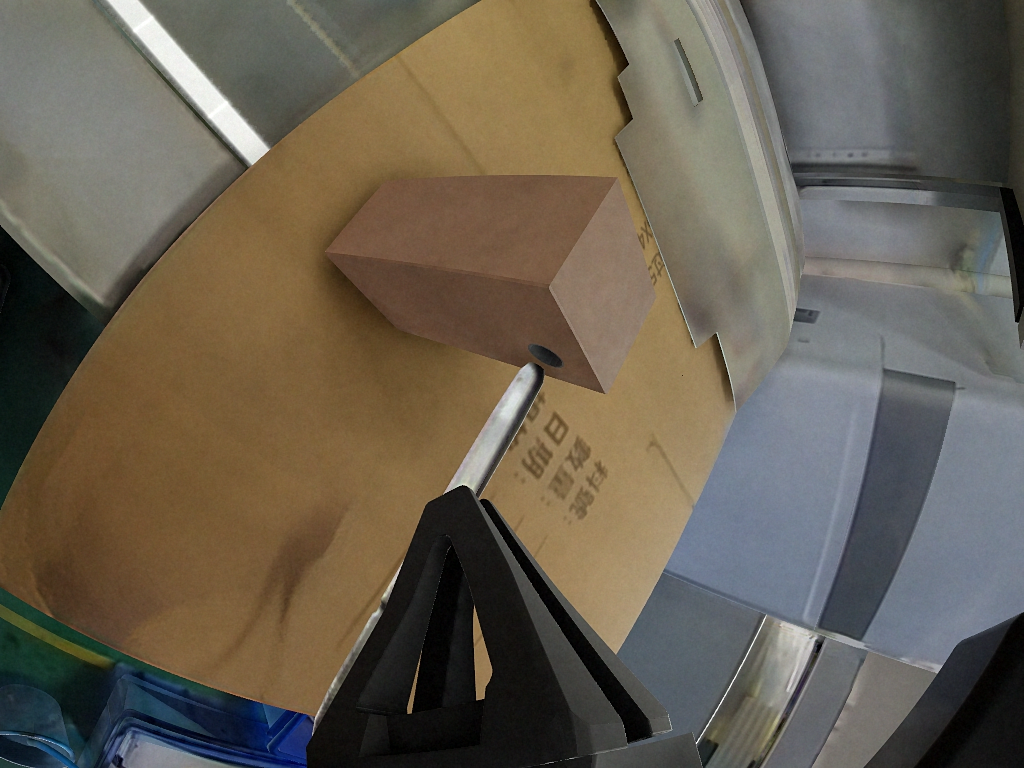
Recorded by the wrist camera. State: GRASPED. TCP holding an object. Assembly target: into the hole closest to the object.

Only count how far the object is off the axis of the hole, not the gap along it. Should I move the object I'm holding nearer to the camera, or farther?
I should move it nearer.

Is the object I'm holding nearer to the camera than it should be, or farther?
It's farther than it should be.

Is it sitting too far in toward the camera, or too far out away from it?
Too far out away from it
